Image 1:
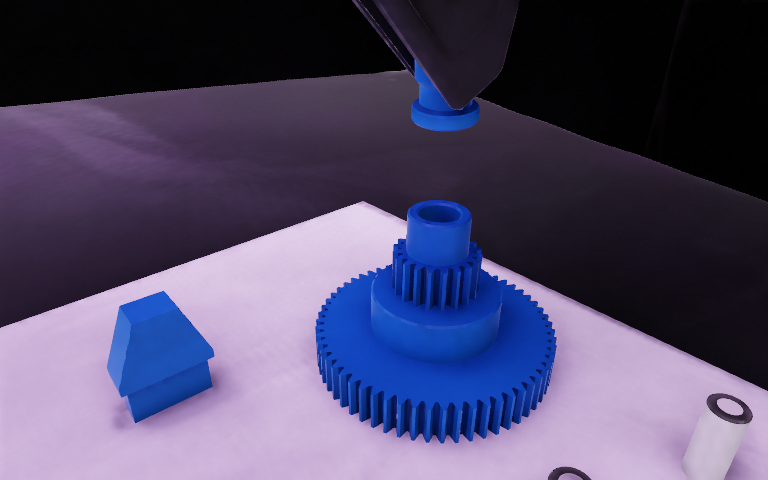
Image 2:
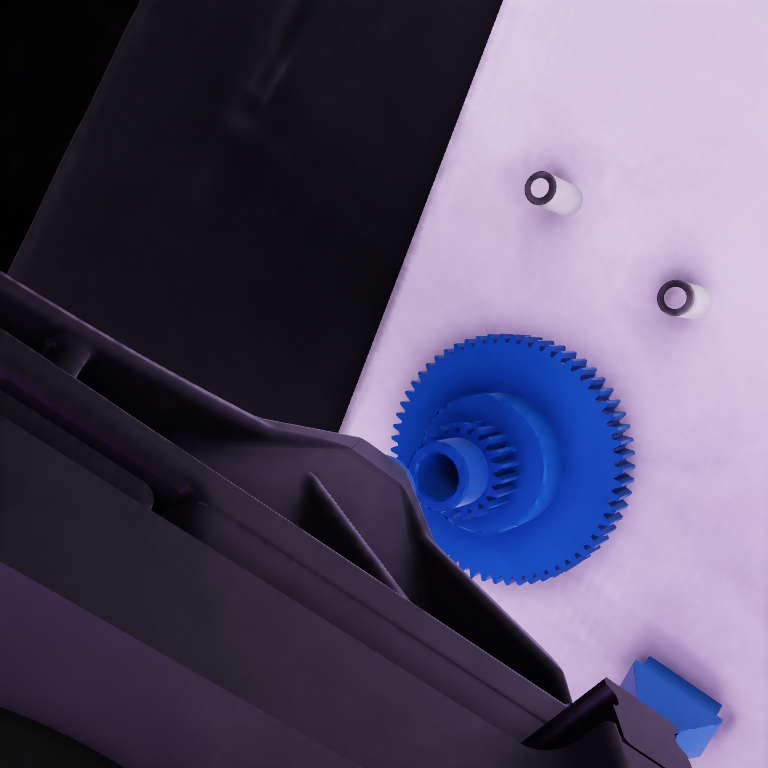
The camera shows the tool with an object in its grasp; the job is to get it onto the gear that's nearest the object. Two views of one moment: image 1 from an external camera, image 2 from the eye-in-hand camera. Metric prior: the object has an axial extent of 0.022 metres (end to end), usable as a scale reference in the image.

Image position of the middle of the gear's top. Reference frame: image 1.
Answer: (439, 212)

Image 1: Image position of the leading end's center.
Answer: (444, 119)

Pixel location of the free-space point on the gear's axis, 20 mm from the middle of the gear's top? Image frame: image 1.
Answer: (444, 129)

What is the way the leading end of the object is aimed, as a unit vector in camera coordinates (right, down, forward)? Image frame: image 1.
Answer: [0.02, 0.83, 0.56]

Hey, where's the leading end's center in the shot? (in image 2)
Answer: (382, 491)

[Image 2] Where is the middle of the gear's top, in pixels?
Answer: (436, 476)

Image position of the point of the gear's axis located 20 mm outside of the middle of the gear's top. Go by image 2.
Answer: (388, 488)

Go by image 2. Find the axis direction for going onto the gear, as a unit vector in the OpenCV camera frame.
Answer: [0.53, -0.03, 0.85]

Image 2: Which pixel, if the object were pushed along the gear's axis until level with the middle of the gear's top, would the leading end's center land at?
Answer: (436, 477)

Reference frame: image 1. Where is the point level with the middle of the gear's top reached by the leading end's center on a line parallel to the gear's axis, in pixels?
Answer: (438, 212)

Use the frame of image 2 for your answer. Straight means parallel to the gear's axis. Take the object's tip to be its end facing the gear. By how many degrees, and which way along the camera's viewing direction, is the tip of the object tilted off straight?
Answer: 6° away from the camera

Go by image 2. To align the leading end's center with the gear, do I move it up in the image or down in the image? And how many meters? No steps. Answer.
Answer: 0.0002 m up

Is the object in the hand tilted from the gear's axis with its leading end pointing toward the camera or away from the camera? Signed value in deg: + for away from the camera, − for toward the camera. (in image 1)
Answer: 6

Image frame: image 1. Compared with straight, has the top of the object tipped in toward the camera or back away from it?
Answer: It has tipped 6 degrees in toward the camera.

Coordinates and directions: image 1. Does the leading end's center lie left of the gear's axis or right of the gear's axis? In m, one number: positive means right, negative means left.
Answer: -0.0002
